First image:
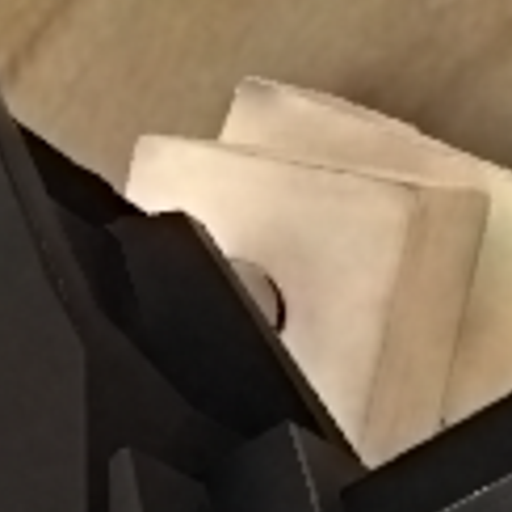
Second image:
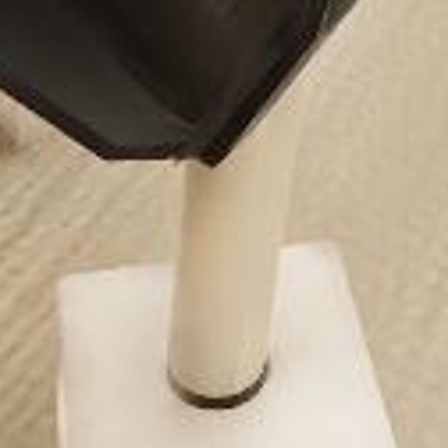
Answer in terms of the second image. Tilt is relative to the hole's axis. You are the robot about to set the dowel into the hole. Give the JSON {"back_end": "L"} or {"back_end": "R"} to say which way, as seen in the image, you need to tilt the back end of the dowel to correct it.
{"back_end": "L"}
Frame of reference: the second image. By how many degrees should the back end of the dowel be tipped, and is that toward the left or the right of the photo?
2°, toward the left.
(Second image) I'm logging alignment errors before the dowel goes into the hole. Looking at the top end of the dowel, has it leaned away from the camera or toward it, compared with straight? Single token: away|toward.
toward
